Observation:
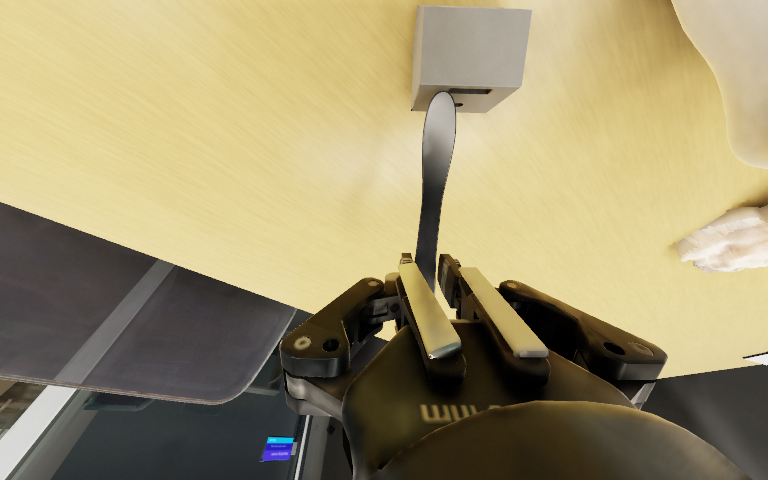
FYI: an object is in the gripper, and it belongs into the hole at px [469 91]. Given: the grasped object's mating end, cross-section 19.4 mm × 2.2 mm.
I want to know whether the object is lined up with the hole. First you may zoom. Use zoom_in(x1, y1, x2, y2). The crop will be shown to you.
zoom_in(380, 50, 530, 200)
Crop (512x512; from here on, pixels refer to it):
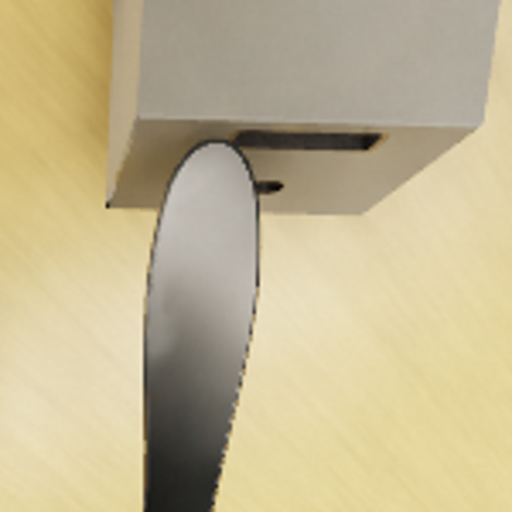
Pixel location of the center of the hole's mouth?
[305, 141]
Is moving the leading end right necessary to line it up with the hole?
Yes
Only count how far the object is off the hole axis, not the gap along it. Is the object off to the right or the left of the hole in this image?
The left
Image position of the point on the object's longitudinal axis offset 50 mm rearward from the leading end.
[184, 446]
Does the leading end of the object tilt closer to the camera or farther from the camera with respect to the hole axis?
Closer
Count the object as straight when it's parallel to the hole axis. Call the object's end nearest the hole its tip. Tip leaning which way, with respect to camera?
Toward the camera.
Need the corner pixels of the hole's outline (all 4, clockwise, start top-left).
[240, 130], [385, 134], [367, 151], [228, 147]
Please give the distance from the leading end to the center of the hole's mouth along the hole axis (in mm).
1.3 mm
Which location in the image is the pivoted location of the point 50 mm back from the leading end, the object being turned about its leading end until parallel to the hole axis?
[194, 447]
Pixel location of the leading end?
[216, 139]
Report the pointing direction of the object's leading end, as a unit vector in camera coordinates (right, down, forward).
[0.04, -0.94, -0.33]
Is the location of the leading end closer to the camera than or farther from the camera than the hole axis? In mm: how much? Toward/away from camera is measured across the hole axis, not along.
Closer, 7.1 mm
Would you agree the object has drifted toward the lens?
Yes
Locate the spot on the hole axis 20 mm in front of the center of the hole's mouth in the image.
[293, 267]
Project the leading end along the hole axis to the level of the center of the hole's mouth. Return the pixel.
[217, 131]
